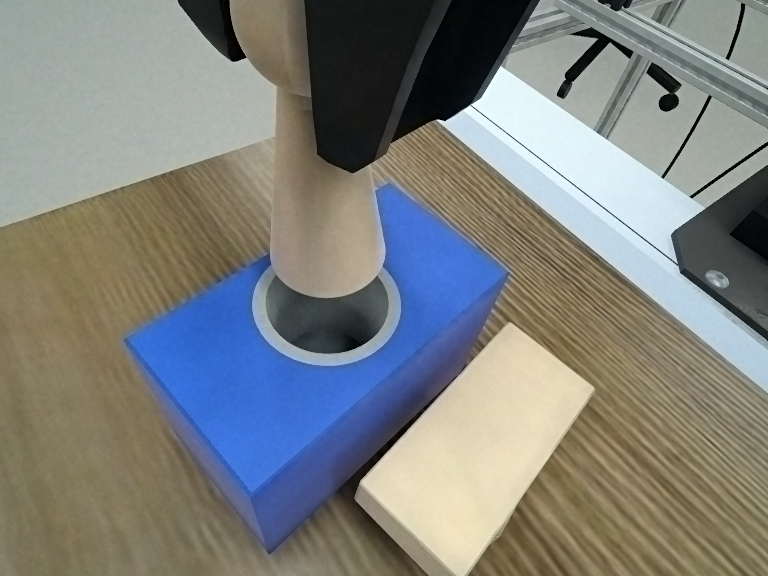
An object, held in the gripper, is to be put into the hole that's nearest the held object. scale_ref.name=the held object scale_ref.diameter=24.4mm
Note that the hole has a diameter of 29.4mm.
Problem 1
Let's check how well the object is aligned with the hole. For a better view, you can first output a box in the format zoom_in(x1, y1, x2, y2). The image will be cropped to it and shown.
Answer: zoom_in(150, 130, 470, 450)
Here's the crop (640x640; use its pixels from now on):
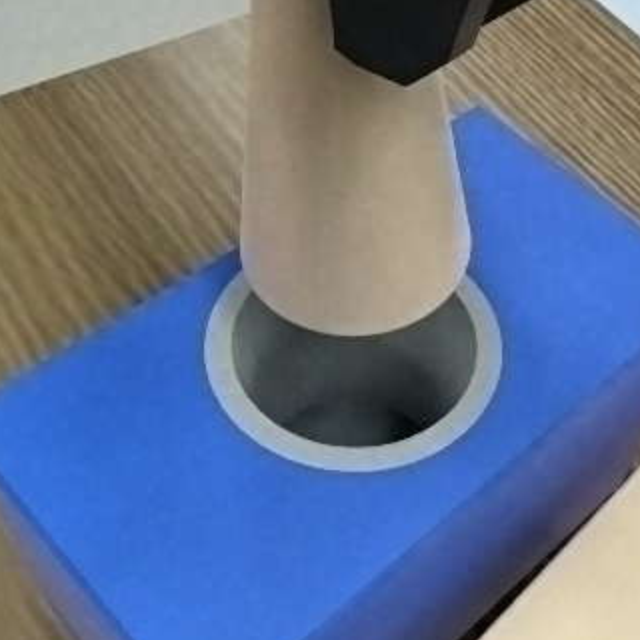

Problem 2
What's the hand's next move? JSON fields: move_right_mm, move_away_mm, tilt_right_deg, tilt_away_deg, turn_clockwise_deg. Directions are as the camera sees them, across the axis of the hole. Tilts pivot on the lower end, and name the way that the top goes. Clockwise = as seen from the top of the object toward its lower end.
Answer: {"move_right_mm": 0.4, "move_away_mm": -0.2, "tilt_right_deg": 4, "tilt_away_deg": 3, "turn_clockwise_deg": 0}
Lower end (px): (356, 243)
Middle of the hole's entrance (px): (356, 340)
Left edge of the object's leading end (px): (241, 242)
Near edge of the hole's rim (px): (351, 447)
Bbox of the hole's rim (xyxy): [231, 248, 477, 447]
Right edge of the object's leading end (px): (470, 244)
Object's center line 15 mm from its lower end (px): (349, 144)
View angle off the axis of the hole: 35.9°
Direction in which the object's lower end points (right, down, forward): [-0.05, 0.57, 0.82]
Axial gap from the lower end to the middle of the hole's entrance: 17 mm
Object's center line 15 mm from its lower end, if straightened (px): (361, 138)
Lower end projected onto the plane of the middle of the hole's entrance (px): (352, 339)
